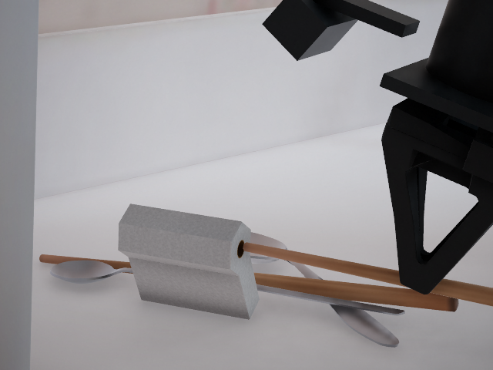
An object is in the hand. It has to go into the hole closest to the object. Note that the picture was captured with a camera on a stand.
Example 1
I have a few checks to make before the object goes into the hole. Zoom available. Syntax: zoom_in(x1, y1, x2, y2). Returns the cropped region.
zoom_in(200, 210, 300, 310)
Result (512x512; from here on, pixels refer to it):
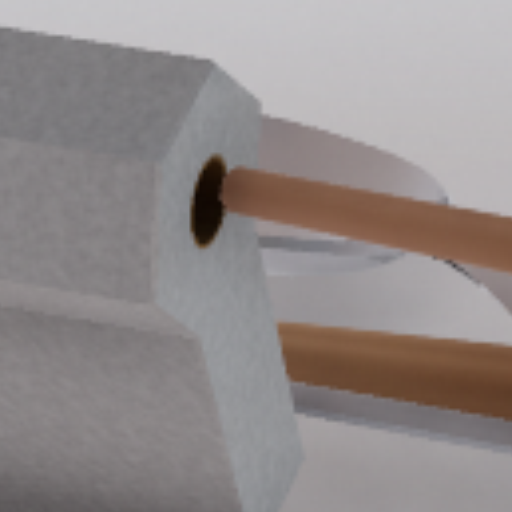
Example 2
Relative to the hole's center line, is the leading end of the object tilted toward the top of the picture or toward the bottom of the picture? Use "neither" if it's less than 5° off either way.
neither
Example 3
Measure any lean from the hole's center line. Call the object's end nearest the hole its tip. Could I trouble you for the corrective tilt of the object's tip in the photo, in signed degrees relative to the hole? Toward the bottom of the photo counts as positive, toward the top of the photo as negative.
+2°
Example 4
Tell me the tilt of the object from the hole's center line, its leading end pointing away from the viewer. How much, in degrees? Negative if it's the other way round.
0
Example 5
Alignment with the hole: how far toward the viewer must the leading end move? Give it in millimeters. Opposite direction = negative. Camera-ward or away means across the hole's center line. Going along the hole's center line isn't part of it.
0
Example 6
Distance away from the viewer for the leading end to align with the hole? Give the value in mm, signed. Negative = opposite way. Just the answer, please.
0
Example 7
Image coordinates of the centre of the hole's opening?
[209, 201]
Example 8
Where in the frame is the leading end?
[227, 187]
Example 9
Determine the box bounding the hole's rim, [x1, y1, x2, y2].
[192, 159, 226, 244]
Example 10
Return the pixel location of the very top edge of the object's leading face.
[232, 164]
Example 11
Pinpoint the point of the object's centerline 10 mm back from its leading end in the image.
[323, 207]
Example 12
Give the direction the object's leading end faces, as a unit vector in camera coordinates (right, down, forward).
[-0.91, -0.17, 0.37]
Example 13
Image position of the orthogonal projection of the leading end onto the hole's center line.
[225, 204]
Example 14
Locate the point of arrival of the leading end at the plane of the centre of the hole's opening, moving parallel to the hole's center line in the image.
[211, 185]
